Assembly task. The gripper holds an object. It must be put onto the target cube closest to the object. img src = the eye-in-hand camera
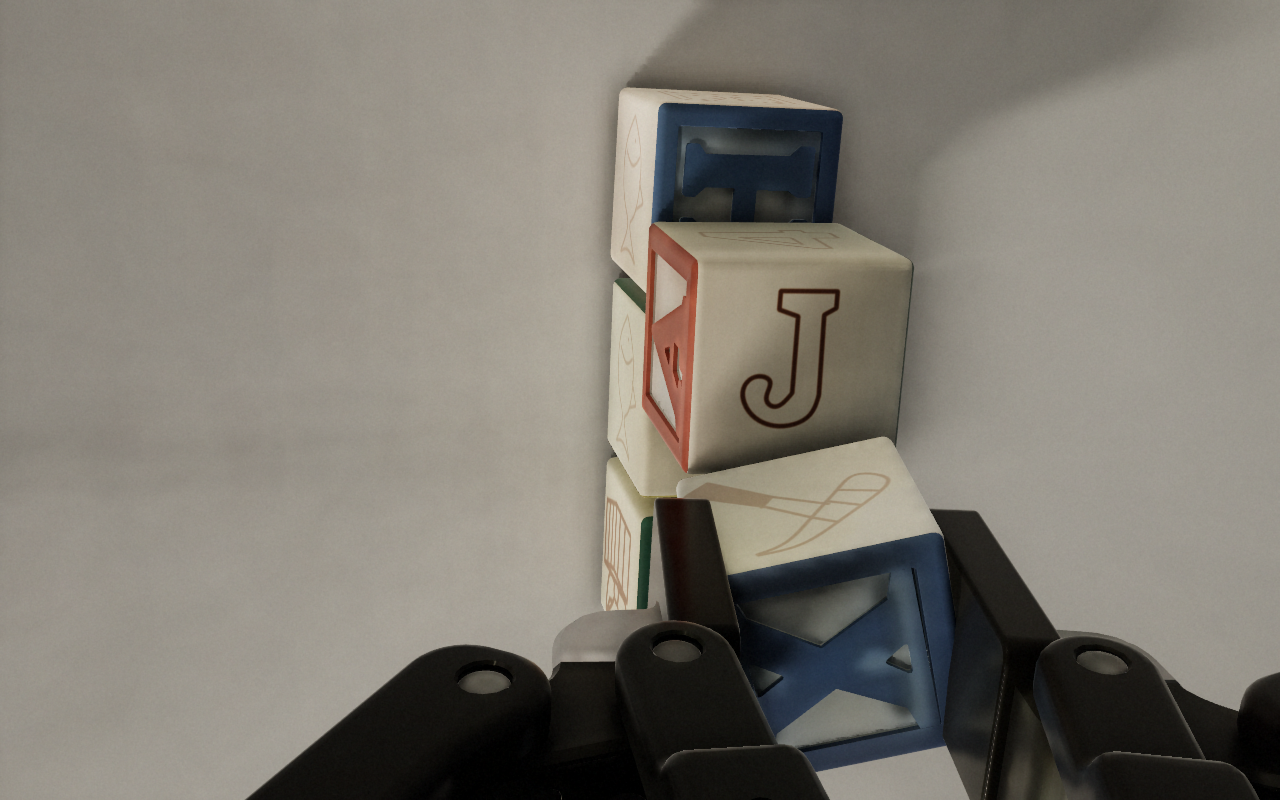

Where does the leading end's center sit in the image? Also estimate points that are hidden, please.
[800, 549]

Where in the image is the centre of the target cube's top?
[731, 453]

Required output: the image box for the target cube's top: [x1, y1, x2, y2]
[639, 403, 822, 502]

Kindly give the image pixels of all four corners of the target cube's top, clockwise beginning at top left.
[643, 408], [822, 403], [815, 495], [639, 502]

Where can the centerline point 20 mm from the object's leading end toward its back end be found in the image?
[824, 622]

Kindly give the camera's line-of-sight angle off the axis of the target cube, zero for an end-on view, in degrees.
25

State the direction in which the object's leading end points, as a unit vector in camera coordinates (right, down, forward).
[-0.04, -0.35, 0.94]

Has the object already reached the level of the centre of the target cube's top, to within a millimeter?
no

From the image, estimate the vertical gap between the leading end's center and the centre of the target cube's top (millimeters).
32.9

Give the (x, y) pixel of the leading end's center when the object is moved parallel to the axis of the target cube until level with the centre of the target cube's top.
[735, 468]

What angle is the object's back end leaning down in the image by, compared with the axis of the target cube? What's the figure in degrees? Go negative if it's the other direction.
3

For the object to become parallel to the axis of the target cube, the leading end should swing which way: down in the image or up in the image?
down

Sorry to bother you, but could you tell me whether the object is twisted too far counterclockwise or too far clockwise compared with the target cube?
Counterclockwise

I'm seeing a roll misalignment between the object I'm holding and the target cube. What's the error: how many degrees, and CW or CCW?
15° CCW

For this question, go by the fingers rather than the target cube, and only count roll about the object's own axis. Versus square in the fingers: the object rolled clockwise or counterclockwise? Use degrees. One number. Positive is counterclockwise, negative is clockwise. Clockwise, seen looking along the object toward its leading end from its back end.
15

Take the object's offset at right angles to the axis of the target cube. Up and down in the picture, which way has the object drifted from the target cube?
Down

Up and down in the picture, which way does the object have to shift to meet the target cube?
Up

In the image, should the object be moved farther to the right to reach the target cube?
No

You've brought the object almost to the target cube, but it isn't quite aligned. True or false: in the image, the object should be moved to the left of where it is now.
True

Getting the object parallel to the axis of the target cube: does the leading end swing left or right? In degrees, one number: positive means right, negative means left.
-10

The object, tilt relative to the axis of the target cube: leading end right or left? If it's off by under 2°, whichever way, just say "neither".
right

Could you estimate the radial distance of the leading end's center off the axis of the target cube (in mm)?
2.8
